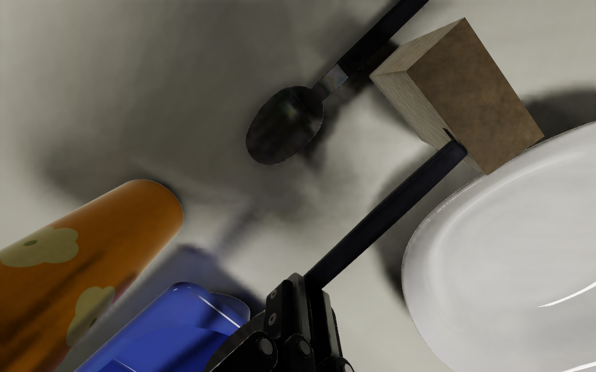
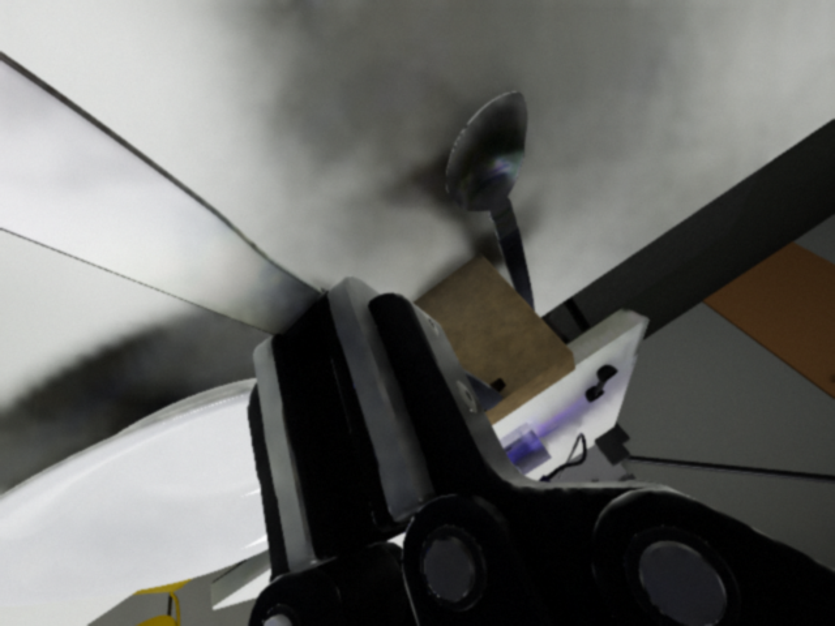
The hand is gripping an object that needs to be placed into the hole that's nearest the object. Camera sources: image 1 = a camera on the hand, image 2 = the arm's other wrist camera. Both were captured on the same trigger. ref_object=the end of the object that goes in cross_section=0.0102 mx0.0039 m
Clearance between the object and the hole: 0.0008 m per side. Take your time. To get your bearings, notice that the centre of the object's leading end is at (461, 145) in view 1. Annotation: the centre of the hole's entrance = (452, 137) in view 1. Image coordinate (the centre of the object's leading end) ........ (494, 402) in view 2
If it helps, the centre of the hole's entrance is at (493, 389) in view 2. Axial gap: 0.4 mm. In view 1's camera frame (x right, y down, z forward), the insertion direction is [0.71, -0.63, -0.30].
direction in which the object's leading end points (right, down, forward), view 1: [0.64, -0.71, -0.29]
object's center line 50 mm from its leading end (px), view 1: (376, 223)
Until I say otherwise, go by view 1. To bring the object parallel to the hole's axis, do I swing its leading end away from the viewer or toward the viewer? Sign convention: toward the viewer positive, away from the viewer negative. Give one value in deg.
-1
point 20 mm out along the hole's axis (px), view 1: (414, 167)
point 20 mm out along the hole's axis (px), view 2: (481, 377)
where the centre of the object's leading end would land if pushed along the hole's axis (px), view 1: (462, 145)
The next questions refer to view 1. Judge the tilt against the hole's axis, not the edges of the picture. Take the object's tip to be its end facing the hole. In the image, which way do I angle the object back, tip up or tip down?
Tip down
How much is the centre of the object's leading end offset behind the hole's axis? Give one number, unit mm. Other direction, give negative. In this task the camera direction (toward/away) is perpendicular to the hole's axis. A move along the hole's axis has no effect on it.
-3.6
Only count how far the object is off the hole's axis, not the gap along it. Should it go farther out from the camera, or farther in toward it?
Farther out from the camera, 3.6 mm.
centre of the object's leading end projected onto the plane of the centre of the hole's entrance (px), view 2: (495, 402)
